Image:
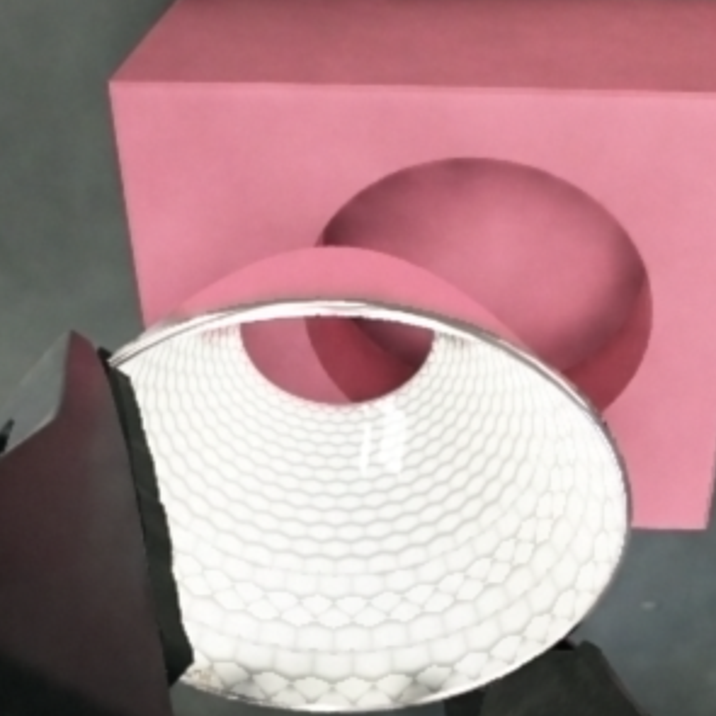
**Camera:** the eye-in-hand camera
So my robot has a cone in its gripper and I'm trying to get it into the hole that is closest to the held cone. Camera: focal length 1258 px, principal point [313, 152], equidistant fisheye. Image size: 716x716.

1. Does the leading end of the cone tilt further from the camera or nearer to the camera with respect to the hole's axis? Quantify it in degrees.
nearer, 3 degrees
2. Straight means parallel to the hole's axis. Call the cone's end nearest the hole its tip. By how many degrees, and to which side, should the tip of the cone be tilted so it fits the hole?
9° to the right
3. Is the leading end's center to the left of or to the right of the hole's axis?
left
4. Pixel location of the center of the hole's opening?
[476, 315]
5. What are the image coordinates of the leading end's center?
[337, 332]
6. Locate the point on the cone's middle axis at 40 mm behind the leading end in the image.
[328, 538]
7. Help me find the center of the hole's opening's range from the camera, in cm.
19.3 cm
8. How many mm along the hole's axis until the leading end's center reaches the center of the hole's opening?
12 mm
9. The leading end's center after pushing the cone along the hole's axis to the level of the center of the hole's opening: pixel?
[350, 286]
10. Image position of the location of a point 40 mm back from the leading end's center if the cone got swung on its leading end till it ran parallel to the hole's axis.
[279, 519]
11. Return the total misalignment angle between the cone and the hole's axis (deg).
9 degrees
